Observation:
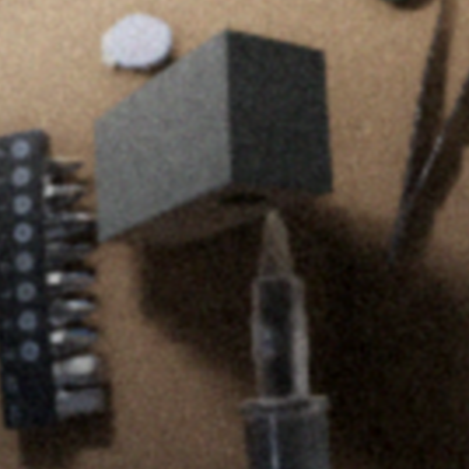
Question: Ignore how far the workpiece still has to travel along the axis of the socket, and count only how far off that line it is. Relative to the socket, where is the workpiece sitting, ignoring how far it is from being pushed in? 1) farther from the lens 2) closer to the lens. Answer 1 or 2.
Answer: 2
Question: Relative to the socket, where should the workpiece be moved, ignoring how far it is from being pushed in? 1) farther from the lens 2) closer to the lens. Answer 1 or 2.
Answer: 1
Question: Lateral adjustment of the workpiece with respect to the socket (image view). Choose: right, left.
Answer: Left
